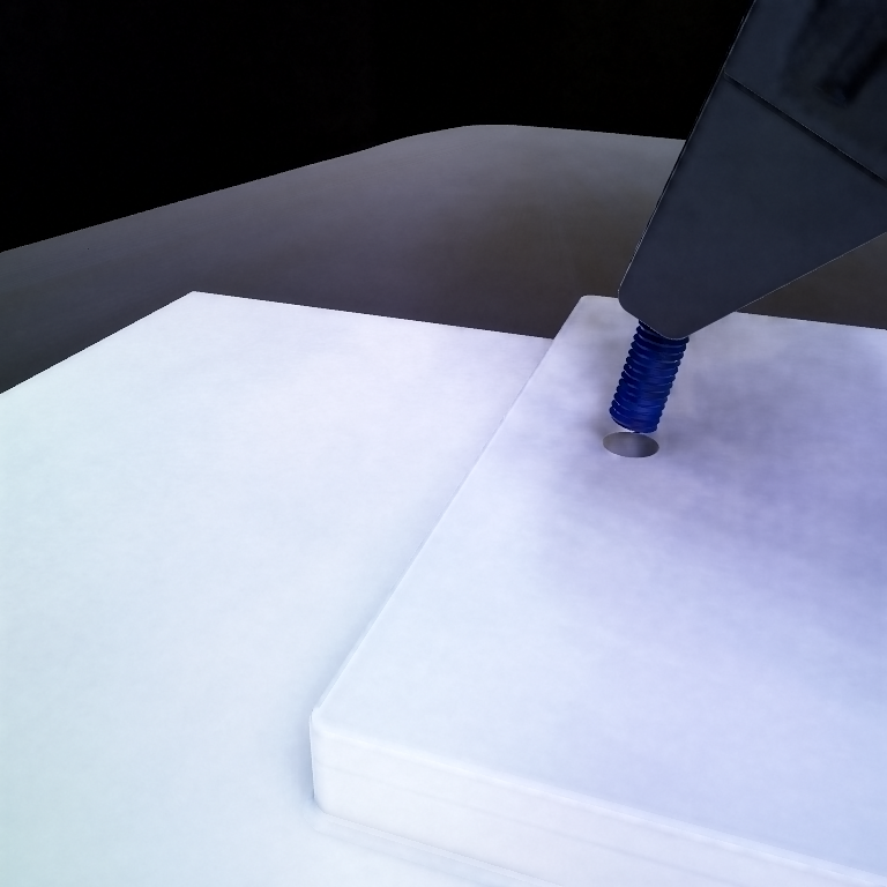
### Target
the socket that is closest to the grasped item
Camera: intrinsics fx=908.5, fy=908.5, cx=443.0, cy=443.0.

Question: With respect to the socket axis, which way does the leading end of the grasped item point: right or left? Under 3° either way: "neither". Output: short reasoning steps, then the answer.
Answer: Leading end at (632,420)
10 mm back along its center line: (651,364)
If it were straight, that would be at (639,362)
The difference has a component of 12.4 px right
At about 6.61 px/mm, that's 12.4 / 6.61 = 1.9 mm
Its back end leans asin(1.9 / 10) = 11° that way, so its leading end points left
So: Left
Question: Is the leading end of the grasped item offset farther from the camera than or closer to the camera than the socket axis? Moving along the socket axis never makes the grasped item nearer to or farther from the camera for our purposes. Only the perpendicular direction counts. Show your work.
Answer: Leading end at (632,420), socket at (630,443)
Gap along the axis ≈ 5.7 mm
Pushed straight in, it lands at (628,451)
Its miss has a component of 8.0 px closer to the camera
Scale that way ≈ 2.79 px/mm
Offset = 8.0 / 2.79 = 2.9 mm
So: Closer
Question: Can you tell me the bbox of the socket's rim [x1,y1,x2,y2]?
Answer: [603, 431, 658, 456]
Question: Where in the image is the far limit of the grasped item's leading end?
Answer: (633,409)
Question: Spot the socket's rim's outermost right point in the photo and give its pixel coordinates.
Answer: (658,447)
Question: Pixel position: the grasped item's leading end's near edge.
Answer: (631,431)
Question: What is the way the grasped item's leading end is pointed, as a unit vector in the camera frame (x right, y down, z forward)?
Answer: [-0.19, 0.84, 0.50]
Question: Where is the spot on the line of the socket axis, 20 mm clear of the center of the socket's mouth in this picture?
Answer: (644,329)
